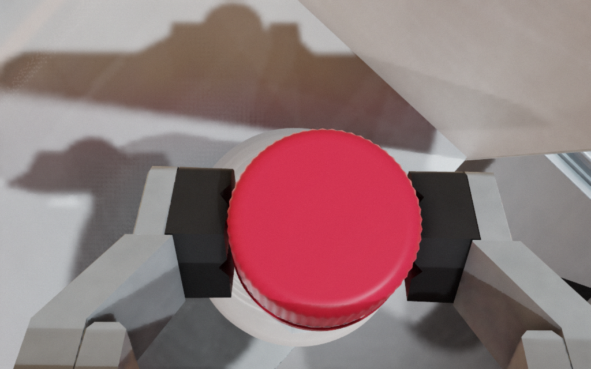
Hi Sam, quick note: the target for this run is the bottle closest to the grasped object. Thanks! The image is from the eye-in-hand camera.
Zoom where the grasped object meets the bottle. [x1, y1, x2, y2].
[130, 49, 450, 369]
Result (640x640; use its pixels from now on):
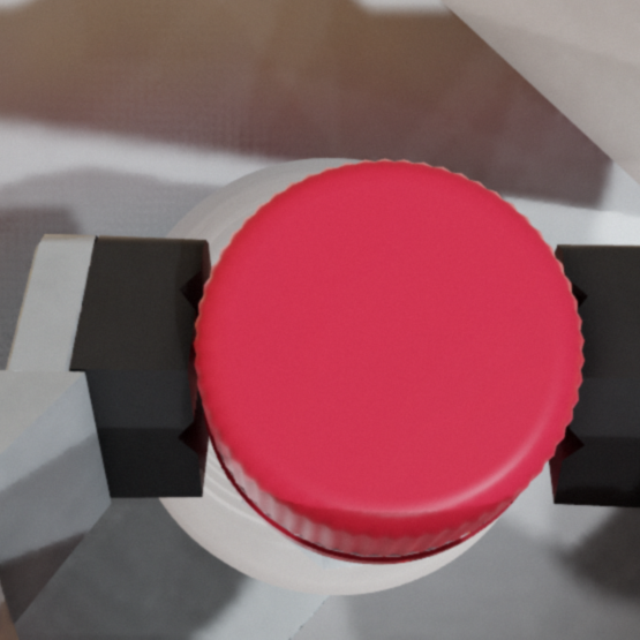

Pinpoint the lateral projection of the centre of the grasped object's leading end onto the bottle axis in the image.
(367, 443)

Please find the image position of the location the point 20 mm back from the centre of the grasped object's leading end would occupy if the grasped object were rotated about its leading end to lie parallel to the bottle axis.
(395, 416)

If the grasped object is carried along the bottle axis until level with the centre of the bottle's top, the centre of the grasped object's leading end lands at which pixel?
(372, 385)

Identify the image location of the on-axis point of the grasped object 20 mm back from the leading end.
(389, 340)

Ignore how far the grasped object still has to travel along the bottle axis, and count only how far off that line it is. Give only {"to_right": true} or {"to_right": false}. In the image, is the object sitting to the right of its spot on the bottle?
{"to_right": true}

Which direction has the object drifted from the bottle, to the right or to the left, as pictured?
It has drifted to the right.

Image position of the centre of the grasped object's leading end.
(376, 389)

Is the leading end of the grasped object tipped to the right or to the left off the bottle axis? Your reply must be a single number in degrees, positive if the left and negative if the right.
-1

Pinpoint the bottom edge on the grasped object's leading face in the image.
(378, 564)

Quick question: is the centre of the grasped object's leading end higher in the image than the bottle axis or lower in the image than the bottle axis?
Higher

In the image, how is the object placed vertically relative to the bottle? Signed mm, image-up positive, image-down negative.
+4.9 mm

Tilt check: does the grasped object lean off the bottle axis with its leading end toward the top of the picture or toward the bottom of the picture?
Down

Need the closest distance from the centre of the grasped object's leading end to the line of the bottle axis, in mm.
5.0 mm
